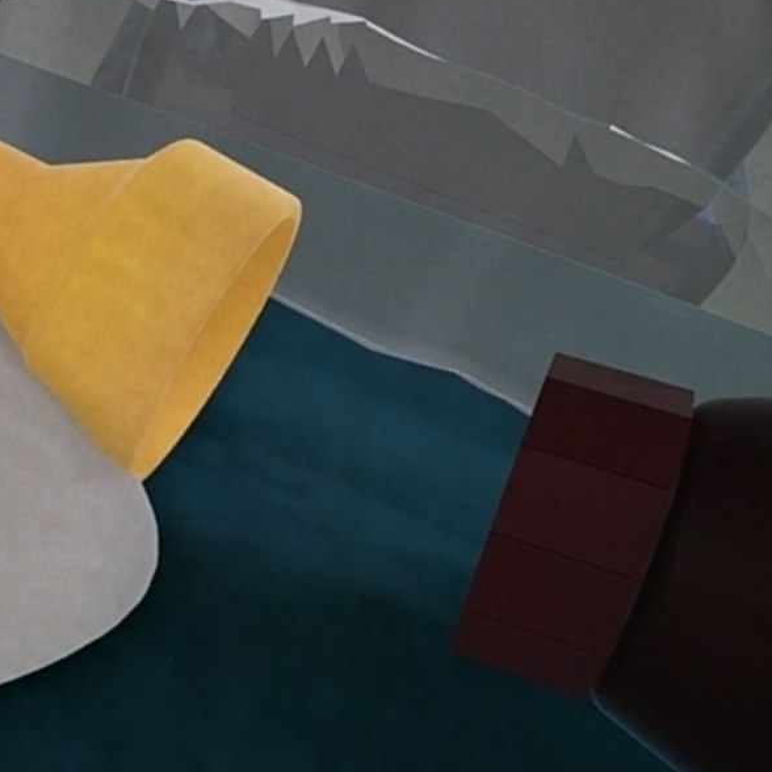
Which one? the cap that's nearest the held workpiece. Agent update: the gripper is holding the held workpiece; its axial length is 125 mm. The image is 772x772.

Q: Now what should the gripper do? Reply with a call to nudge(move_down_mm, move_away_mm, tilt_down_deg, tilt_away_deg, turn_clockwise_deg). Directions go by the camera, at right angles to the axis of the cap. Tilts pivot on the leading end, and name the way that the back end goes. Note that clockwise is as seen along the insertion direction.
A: nudge(1.8, 8.3, 13, 7, 0)
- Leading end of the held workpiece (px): (501, 504)
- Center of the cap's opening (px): (215, 350)
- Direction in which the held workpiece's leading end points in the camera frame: [-0.90, -0.32, 0.31]
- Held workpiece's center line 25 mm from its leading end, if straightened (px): (695, 620)
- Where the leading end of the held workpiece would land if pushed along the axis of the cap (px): (214, 333)
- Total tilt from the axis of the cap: 15 deg
